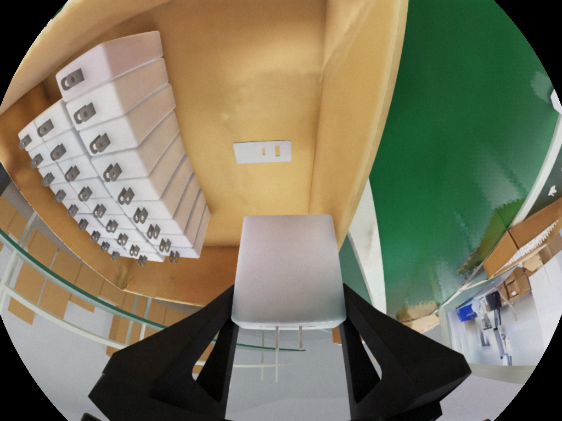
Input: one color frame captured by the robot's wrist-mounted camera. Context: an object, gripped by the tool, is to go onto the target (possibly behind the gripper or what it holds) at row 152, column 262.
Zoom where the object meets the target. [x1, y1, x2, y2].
[90, 91, 420, 421]
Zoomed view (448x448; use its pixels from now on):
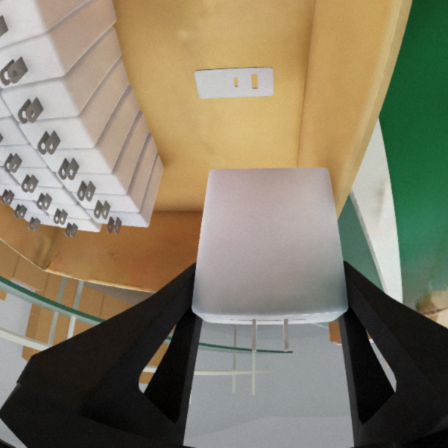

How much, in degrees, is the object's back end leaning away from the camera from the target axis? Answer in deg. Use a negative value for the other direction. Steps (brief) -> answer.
Leading end at x=269, y=185
50 mm back along its center line: x=269, y=290
If it were straight, that would be at x=270, y=290
The difference has a component of 0.2 px towards the camera
At about 0.68 px/mm, that's 0.2 / 0.68 = 0.3 mm
Its back end leans asin(0.3 / 50) = 0° that way
Final answer: 0

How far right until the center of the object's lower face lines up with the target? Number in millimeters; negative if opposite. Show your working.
Leading end at x=269, y=185, target at x=234, y=83
Gap along the axis ≈ 77.3 mm
Pushed straight on, it lands at x=267, y=89
Its miss has a component of 33.2 px right
Scale that way ≈ 1.52 px/mm
Offset = 33.2 / 1.52 = 21.8 mm
Final answer: -21.8

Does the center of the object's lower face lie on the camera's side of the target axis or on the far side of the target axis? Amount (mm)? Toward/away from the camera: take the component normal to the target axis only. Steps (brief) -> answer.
Leading end at x=269, y=185, target at x=234, y=83
Gap along the axis ≈ 77.3 mm
Pushed straight on, it lands at x=267, y=89
Its miss has a component of 4.8 px away from the camera
Scale that way ≈ 1.24 px/mm
Offset = 4.8 / 1.24 = 3.9 mm
Final answer: far side, 3.9 mm

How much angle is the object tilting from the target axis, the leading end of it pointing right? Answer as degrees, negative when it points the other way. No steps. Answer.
0

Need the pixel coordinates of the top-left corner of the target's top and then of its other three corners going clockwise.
x=193, y=70, x=273, y=66, x=273, y=96, x=199, y=99

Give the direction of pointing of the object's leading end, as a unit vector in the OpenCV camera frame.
[0.01, -0.76, 0.65]

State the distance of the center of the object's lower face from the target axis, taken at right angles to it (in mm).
22.2 mm
